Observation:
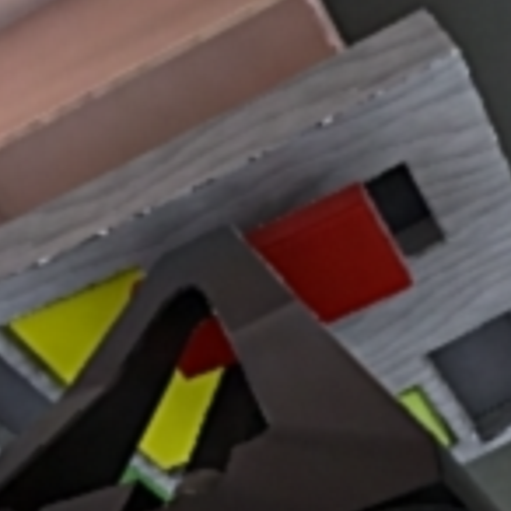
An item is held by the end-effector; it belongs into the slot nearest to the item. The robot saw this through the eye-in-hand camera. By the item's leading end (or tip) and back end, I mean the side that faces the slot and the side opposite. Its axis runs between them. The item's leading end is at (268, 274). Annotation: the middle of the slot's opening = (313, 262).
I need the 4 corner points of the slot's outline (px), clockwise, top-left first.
(168, 278), (407, 160), (449, 240), (230, 347)
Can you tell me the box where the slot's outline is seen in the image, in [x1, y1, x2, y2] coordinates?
[168, 160, 449, 347]
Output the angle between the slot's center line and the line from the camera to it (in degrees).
43.9
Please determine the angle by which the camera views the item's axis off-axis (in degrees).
36.1
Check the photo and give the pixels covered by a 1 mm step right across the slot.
5.7
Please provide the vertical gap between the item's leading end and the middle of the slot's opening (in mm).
5
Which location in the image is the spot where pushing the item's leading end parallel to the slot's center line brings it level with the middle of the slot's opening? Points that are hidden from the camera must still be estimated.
(263, 254)
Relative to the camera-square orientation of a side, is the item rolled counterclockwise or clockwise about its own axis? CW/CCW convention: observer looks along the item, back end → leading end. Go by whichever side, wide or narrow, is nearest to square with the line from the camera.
counterclockwise
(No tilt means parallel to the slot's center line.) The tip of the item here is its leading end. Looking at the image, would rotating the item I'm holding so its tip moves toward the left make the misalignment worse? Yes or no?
No
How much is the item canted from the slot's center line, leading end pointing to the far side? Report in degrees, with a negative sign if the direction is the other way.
8.6
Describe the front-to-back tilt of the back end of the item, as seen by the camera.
Leaning toward the camera
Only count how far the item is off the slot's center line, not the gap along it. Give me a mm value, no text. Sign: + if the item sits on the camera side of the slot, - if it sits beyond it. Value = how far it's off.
5
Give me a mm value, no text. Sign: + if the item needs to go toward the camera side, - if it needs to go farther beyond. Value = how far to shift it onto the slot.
-5
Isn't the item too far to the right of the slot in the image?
No
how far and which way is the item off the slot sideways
8 mm left
